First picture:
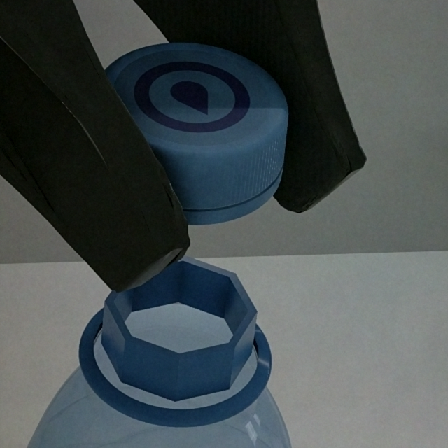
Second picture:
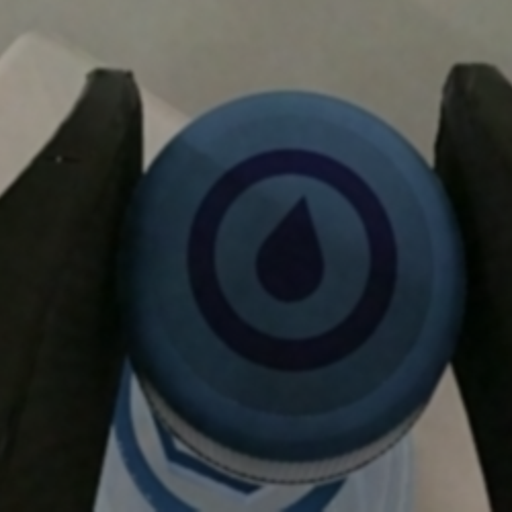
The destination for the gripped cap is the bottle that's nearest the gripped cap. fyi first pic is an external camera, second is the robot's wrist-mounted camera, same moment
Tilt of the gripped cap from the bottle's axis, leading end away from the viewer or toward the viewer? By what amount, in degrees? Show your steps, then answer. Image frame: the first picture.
If it were straight, the gripped cap would be seen about 50° from end-on
It's seen about 51° from end-on
Its top leans 51 - 50 = 1° away from the viewer, so its leading end points toward the viewer
Answer: toward, 1°
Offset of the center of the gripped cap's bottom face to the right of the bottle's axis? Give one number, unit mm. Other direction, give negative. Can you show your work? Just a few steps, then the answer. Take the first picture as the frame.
Leading end at (184, 162), bottle at (181, 305)
Gap along the axis ≈ 33.1 mm
Pushed straight on, it lands at (167, 312)
Its miss has a component of 12.5 px to the left
Scale that way ≈ 6.0 px/mm
Offset = 12.5 / 6.0 = 2.1 mm
Answer: -2.1
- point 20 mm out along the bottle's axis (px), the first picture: (191, 217)
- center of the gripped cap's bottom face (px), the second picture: (286, 293)
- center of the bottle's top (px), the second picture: (243, 367)
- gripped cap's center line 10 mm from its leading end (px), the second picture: (290, 264)
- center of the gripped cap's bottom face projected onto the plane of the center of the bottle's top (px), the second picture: (267, 368)
